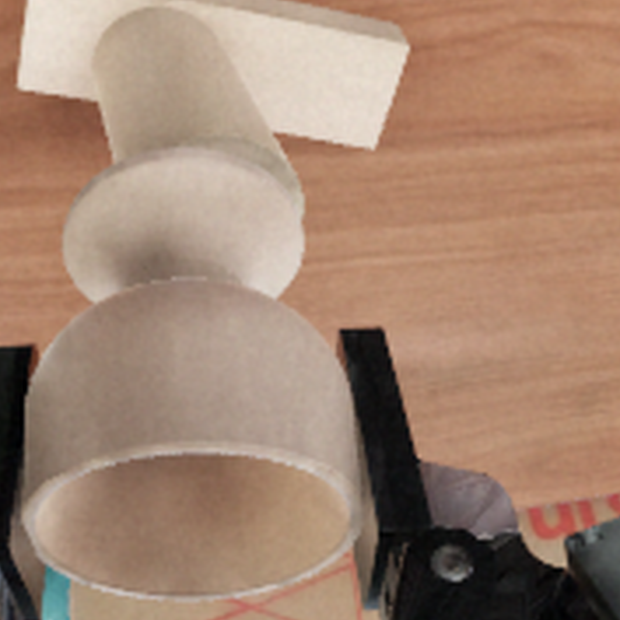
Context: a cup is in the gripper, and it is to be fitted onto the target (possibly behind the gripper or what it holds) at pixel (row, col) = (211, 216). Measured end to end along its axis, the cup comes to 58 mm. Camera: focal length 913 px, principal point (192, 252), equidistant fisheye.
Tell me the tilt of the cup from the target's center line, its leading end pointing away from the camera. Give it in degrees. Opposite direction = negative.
-9

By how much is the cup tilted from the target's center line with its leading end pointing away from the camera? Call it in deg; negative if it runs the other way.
-9

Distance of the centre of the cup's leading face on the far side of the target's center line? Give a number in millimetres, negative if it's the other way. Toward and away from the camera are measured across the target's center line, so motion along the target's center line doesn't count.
+1.3
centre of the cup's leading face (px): (182, 235)
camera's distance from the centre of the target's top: 16.2 cm
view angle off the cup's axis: 44 deg
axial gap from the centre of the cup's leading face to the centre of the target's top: 5.1 mm
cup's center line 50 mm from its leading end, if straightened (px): (189, 455)
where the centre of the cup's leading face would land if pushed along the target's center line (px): (182, 219)
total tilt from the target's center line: 9 deg
